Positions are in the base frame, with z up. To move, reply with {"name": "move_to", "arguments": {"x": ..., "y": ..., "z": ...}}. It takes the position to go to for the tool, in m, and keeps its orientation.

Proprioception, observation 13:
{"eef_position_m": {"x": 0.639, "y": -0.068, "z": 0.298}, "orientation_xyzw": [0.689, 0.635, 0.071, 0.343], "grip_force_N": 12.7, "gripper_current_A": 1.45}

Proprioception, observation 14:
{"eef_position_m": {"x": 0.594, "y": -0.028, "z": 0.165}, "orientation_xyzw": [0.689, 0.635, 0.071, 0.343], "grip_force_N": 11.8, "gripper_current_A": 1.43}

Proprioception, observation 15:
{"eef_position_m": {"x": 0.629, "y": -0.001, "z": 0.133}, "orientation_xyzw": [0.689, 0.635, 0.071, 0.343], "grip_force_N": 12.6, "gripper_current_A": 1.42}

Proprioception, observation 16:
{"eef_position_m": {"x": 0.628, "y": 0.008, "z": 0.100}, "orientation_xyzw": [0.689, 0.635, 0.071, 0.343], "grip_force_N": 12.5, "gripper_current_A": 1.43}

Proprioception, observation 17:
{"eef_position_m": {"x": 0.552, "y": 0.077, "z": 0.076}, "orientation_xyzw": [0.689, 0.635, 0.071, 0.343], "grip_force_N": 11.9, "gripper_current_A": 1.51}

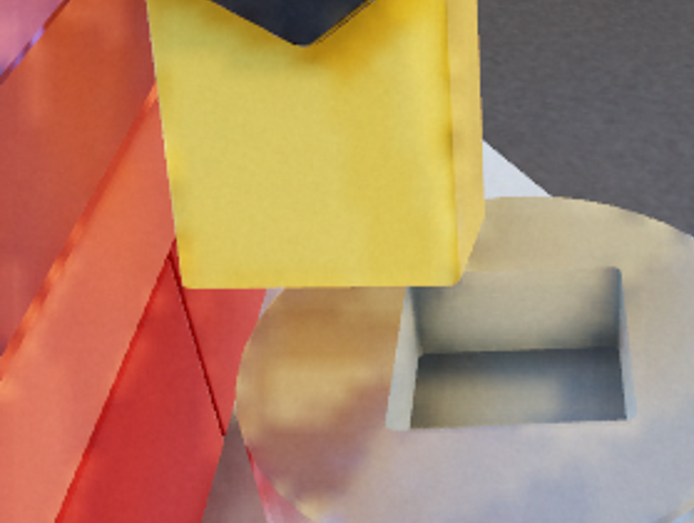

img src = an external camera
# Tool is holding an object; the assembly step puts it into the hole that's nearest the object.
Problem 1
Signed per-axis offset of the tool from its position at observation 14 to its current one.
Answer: {"x": -0.042, "y": 0.105, "z": -0.089}
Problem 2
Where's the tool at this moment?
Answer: {"x": 0.552, "y": 0.077, "z": 0.076}
